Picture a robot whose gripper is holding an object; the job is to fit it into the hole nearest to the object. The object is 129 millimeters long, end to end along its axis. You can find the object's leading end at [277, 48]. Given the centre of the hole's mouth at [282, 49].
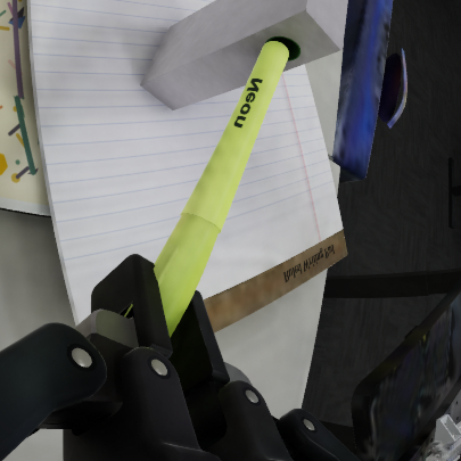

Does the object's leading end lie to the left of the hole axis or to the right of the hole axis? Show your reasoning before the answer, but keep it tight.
Leading end at [277, 48], hole at [282, 49]
Gap along the axis ≈ 2.1 mm
Pushed straight in, it lands at [278, 44]
Its miss has a component of 5.3 px to the left
Scale that way ≈ 2.48 px/mm
Offset = 5.3 / 2.48 = 2.1 mm
Final answer: left

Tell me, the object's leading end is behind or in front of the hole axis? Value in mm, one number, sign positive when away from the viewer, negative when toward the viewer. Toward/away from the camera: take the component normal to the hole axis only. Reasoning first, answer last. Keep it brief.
Leading end at [277, 48], hole at [282, 49]
Gap along the axis ≈ 2.1 mm
Pushed straight in, it lands at [278, 44]
Its miss has a component of 3.2 px toward the viewer
Scale that way ≈ 1.65 px/mm
Offset = 3.2 / 1.65 = 1.9 mm
Final answer: -1.9

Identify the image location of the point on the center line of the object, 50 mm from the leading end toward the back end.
[230, 152]

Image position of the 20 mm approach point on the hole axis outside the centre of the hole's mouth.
[272, 87]
